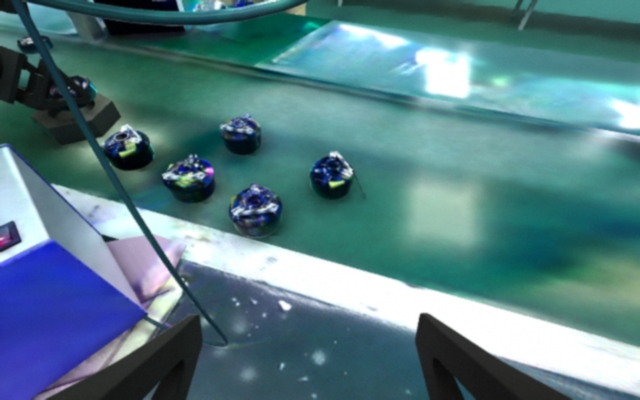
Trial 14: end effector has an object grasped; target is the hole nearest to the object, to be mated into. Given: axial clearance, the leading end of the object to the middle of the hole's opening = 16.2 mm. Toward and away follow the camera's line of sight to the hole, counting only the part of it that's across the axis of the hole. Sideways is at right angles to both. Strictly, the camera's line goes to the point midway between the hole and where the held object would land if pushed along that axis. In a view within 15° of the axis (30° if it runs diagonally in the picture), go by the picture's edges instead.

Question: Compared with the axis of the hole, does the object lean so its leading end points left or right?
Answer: Right
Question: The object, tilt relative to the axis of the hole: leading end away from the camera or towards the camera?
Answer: Away
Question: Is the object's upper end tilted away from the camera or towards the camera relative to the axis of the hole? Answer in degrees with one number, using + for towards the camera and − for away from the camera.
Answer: 4.1
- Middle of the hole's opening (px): (72, 107)
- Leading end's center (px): (77, 97)
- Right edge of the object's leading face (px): (96, 88)
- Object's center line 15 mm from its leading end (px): (69, 90)
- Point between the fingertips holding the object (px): (75, 94)
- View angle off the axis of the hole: 64.9°
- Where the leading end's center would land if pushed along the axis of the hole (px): (83, 106)
